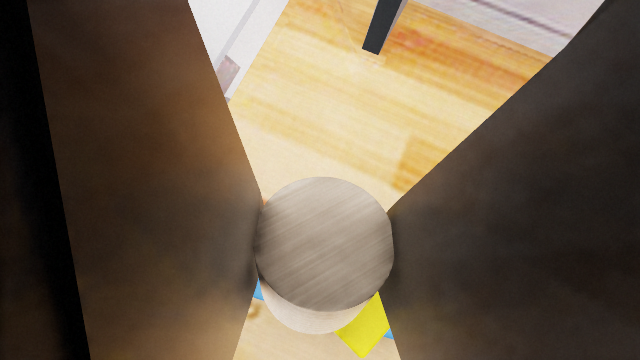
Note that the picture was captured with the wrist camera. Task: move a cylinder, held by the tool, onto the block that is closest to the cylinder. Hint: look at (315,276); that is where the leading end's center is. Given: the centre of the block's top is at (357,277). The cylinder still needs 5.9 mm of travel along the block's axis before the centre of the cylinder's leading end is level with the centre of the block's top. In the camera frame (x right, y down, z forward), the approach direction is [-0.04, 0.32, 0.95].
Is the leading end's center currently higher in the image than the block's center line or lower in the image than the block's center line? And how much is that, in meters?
0.000 m
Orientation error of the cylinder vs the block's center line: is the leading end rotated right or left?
left
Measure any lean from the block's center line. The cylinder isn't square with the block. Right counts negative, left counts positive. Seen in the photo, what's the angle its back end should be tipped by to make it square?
2°
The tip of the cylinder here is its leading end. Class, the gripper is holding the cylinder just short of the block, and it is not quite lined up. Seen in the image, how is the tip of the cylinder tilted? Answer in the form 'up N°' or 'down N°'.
down 12°
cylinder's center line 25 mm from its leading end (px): (323,243)
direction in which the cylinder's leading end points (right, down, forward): [-0.08, 0.51, 0.86]
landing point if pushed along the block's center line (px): (314,277)
